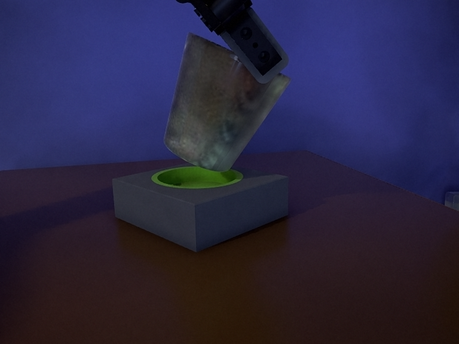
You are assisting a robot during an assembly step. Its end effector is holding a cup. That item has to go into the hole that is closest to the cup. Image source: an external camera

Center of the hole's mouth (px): (197, 176)
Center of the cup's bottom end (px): (196, 155)
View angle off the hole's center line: 76°
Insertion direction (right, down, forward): [0.02, 0.97, 0.23]
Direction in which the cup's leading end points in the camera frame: [-0.40, 0.88, 0.27]
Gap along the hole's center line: 15.4 mm
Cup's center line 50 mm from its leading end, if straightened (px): (193, 83)
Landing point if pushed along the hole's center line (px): (196, 176)
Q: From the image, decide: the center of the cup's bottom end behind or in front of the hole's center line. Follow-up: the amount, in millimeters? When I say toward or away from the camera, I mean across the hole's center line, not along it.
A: Unclear from this view: probably between 10.0 mm in front and 4.0 mm behind. I'd look again from closer, or from another side.
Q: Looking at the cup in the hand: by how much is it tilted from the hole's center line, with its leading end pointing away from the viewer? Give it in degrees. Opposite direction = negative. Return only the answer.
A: 6
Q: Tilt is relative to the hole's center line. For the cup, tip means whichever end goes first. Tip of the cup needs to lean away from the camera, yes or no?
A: No
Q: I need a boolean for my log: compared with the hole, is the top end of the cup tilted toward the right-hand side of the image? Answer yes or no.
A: yes
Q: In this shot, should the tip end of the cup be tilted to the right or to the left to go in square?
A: It should be tilted to the right.
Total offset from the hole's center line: 1.2 mm
